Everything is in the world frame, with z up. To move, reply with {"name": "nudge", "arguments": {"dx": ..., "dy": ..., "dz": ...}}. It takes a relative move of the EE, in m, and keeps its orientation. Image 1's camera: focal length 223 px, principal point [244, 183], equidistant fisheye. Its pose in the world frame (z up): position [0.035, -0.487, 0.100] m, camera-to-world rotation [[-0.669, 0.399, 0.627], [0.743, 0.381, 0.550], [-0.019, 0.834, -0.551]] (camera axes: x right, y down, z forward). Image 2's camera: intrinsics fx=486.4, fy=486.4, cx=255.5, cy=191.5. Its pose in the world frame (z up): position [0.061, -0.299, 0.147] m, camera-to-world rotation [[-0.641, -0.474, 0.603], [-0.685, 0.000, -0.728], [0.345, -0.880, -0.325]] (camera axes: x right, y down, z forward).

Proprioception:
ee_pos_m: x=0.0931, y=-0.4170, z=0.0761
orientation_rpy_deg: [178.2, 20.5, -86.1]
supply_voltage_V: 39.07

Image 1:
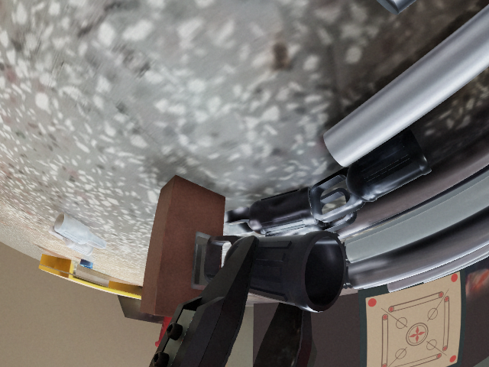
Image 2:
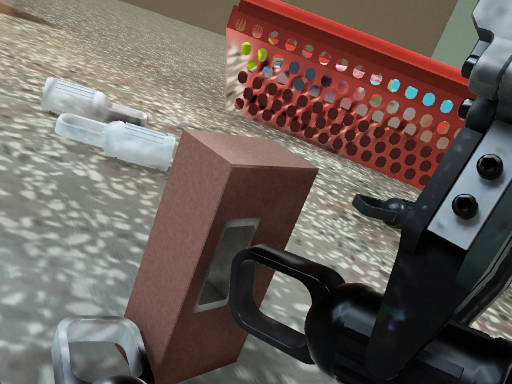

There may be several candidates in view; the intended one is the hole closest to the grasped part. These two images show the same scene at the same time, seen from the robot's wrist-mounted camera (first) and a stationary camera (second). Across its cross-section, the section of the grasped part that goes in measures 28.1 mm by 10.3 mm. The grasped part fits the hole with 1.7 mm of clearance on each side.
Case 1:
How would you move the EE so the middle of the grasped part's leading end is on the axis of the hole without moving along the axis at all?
{"name": "nudge", "arguments": {"dx": 0.0000, "dy": -0.0003, "dz": 0.0003}}

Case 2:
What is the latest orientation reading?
[178.2, 20.5, -86.1]
